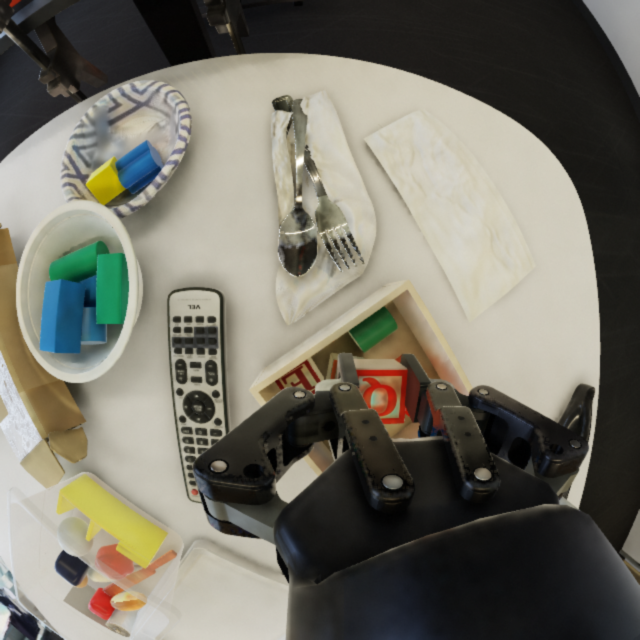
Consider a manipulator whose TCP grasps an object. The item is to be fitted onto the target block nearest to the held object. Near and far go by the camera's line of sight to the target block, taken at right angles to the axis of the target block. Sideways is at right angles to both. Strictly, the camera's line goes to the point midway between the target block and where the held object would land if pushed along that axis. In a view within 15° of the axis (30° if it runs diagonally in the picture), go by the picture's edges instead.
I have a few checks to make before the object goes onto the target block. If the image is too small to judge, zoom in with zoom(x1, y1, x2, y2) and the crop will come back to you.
zoom(300, 310, 450, 460)
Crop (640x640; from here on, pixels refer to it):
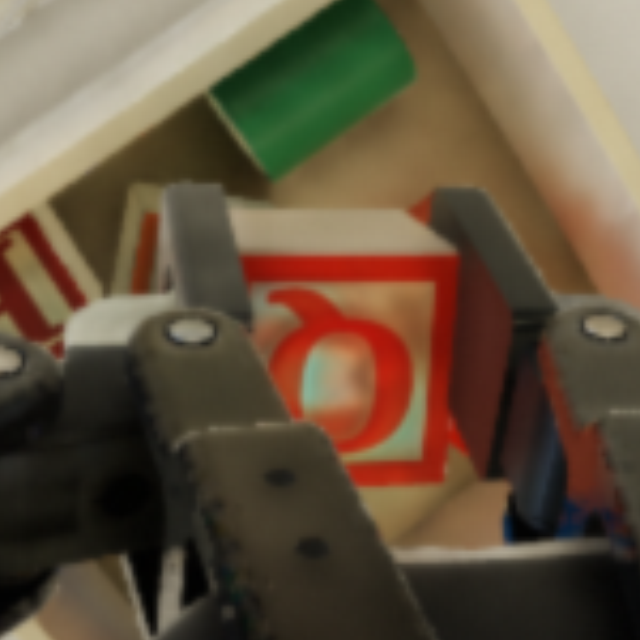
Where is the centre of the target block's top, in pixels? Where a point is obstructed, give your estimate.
(209, 300)
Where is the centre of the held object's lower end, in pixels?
(296, 313)
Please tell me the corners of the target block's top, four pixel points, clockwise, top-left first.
(142, 208), (303, 231), (272, 387), (113, 366)
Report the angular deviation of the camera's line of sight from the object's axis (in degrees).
18°
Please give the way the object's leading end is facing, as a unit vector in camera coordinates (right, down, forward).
[-0.02, -0.05, 1.00]
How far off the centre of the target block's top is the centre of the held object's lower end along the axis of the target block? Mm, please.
Unclear from this far: about 45 to 71 mm. A closer look would help.
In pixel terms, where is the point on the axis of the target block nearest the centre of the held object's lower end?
(258, 395)
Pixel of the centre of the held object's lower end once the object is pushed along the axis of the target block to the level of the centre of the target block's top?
(238, 234)
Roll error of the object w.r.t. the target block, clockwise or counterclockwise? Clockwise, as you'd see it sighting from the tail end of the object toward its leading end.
counterclockwise
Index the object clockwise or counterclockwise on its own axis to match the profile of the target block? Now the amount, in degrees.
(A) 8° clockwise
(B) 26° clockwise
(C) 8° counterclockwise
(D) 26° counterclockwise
A
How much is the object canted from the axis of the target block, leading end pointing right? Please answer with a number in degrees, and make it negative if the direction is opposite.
1
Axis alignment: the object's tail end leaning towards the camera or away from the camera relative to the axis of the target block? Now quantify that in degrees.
towards, 1°
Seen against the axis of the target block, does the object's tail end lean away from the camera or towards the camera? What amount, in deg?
towards, 1°
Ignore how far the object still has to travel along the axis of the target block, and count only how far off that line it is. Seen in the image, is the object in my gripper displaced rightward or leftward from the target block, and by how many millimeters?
Rightward, 11 mm
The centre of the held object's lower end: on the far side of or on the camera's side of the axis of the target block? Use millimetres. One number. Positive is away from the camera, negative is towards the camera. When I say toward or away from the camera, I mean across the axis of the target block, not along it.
-8
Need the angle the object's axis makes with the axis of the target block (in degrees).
1°
